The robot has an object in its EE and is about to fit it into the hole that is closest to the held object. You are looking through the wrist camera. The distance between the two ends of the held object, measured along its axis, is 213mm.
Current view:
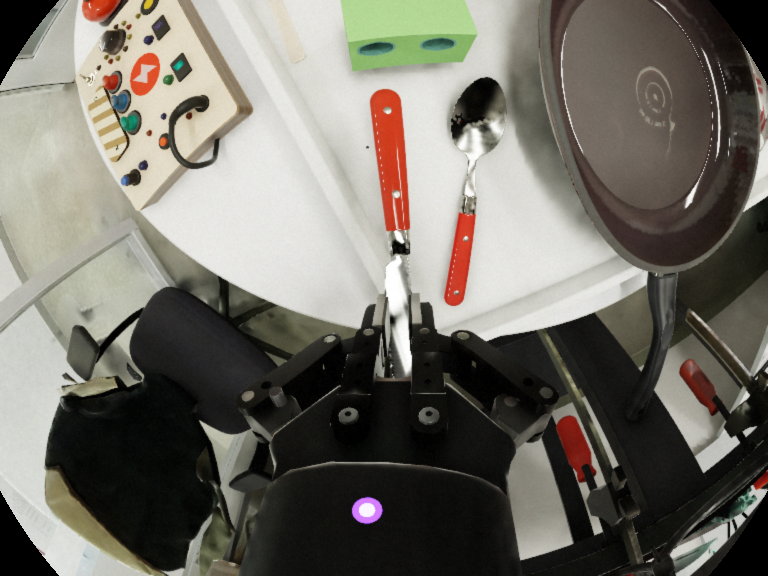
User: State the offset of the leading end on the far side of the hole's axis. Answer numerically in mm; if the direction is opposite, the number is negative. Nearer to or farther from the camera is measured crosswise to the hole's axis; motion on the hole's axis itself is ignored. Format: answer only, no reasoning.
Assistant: 12.3
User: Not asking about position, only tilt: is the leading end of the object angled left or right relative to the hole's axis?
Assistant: right
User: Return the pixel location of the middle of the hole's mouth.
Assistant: (376, 48)
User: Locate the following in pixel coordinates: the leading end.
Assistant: (384, 89)
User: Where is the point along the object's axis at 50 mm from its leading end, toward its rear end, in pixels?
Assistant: (391, 166)
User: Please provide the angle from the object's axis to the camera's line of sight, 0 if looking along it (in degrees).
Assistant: 64°
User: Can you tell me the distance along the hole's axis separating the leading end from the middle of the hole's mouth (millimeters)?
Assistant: 23.6 mm
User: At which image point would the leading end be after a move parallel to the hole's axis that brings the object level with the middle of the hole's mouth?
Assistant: (377, 59)
